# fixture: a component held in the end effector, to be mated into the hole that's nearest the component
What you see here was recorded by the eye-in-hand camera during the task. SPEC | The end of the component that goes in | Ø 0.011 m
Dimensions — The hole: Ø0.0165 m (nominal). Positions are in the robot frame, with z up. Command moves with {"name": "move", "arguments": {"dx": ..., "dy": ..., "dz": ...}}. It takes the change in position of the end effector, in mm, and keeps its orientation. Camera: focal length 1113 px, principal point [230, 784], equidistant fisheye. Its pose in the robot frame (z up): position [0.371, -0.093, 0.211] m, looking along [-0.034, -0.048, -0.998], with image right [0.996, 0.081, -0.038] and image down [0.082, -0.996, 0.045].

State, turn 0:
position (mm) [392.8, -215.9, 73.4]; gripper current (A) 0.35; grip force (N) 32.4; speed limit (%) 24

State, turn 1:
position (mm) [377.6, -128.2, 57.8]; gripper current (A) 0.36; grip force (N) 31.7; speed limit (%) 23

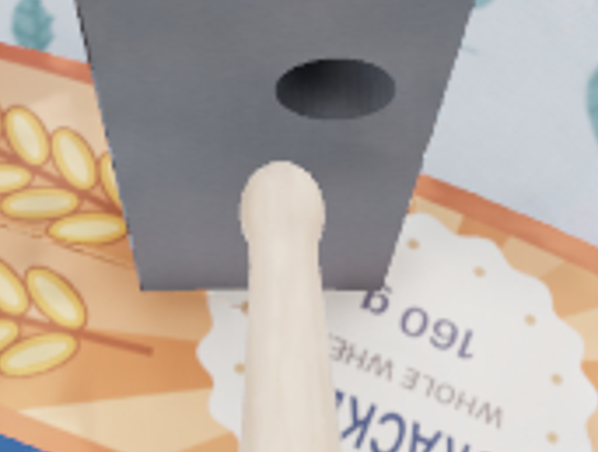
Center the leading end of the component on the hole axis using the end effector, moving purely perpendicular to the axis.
{"name": "move", "arguments": {"dx": 7.8, "dy": 0.7, "dz": 0.1}}
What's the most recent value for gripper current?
0.36 A
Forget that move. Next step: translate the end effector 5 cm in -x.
{"name": "move", "arguments": {"dx": -50.0, "dy": 0.0, "dz": 0.0}}
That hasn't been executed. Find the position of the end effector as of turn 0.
[392.8, -215.9, 73.4]
